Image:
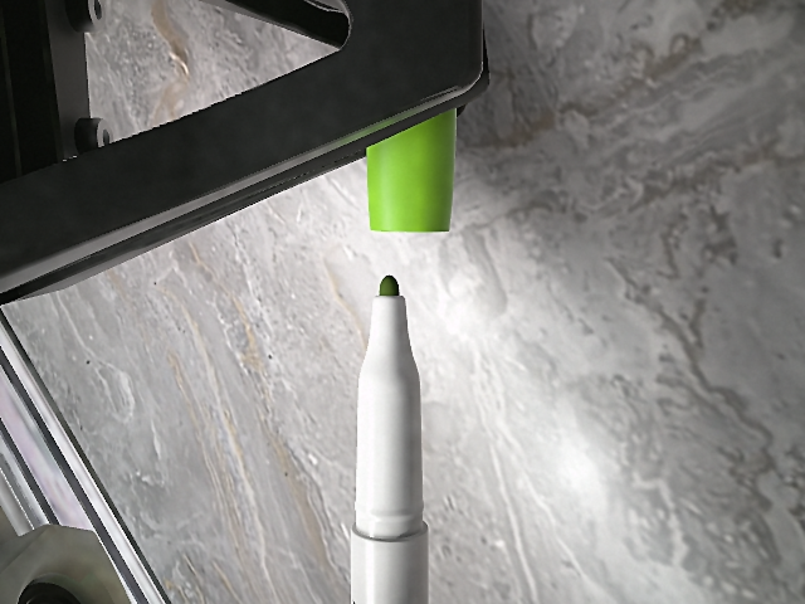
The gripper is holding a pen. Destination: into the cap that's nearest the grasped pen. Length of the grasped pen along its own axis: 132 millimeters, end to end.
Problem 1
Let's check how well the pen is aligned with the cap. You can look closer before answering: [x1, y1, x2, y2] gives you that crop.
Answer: [180, 140, 570, 530]
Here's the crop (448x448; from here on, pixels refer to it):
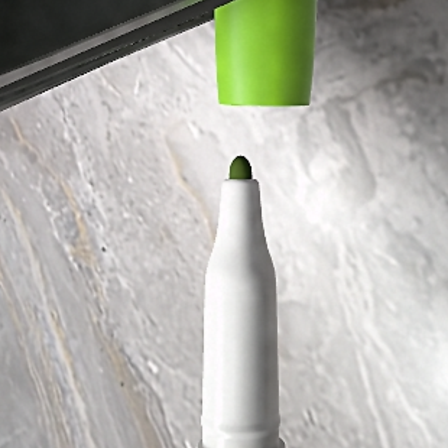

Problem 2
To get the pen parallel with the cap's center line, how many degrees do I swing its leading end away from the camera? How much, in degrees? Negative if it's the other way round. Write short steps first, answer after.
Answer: Leading end at (240, 155)
20 mm back along its center line: (240, 334)
If it were straight, that would be at (238, 330)
The difference has a component of 4.8 px closer to the camera
At about 2.76 px/mm, that's 4.8 / 2.76 = 1.7 mm
Its tail end leans asin(1.7 / 20) = 5° that way, so its leading end points farther from the camera
Answer: -5

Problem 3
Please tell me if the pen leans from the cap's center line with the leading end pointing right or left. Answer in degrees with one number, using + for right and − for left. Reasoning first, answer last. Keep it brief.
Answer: Leading end at (240, 155)
20 mm back along its center line: (240, 334)
If it were straight, that would be at (238, 330)
The difference has a component of 2.4 px right
At about 8.89 px/mm, that's 2.4 / 8.89 = 0.3 mm
Its tail end leans asin(0.3 / 20) = 1° that way, so its leading end points left
Answer: -1
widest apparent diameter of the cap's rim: 80 px
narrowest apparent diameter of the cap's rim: 2 px
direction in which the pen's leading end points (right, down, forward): [0.00, -1.00, -0.05]
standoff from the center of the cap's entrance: 5.3 mm
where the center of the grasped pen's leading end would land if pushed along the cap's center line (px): (241, 106)
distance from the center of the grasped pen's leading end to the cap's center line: 8.2 mm
